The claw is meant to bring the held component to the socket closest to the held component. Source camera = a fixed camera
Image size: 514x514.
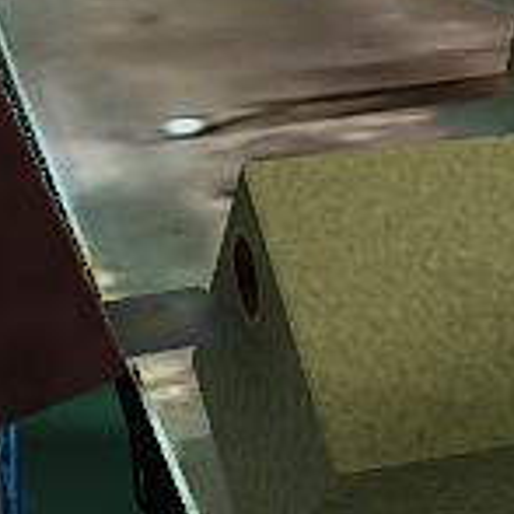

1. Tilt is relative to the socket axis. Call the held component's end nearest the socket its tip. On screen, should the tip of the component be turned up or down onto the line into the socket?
down
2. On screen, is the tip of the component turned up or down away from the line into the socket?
up
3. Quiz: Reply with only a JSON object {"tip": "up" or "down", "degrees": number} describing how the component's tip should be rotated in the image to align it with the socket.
{"tip": "down", "degrees": 4}
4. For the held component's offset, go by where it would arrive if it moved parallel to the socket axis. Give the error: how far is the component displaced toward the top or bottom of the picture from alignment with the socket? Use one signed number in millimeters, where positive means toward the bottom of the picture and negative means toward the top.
+3.3 mm
